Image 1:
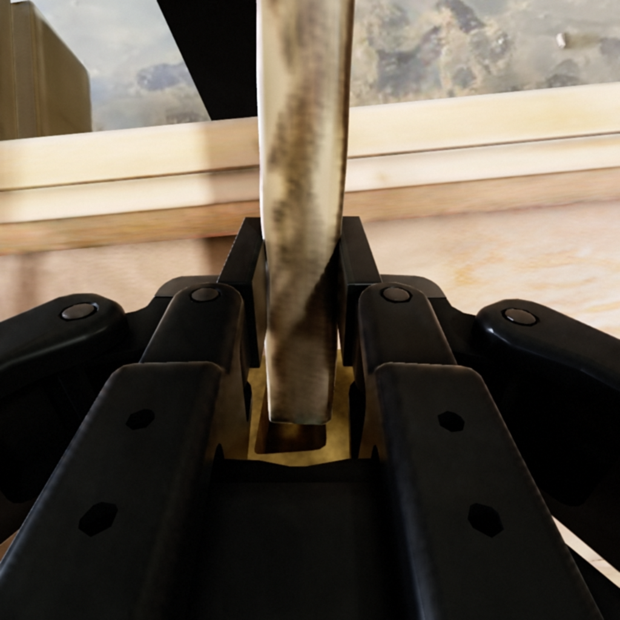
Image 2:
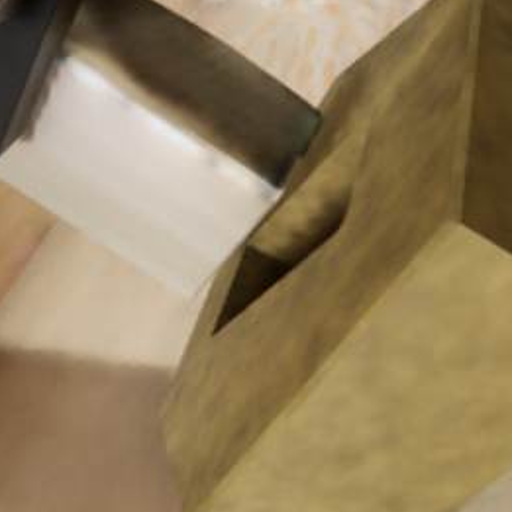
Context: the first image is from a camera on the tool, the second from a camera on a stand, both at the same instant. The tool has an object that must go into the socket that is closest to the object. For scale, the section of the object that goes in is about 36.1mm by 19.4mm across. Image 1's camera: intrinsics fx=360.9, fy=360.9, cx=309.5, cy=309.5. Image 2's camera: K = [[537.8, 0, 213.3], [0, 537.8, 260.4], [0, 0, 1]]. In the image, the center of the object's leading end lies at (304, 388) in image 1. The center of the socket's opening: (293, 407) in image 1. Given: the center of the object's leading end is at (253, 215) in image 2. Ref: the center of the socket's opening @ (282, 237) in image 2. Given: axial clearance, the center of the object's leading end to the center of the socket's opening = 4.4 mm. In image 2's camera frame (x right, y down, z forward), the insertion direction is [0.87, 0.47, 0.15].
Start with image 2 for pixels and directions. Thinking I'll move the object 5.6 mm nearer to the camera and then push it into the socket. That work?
No. Tilt the object's rear end 3.9° toward the bottom of the picture and 5.5° nearer to the camera, pivoting on its leading end. Turn it 2.8° anticlockwise, as seen from its rear end. Then make that move, and slide it straight in.
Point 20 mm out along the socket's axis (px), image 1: (285, 355)
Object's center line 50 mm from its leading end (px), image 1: (306, 239)
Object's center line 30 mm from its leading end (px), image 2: (89, 106)
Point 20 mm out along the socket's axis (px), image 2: (162, 168)
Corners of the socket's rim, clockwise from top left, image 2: (374, 106), (342, 228), (210, 338), (247, 241)
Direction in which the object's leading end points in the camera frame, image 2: [0.84, 0.55, 0.07]
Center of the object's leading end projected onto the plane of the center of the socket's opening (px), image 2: (277, 228)
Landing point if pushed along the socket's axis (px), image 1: (305, 399)
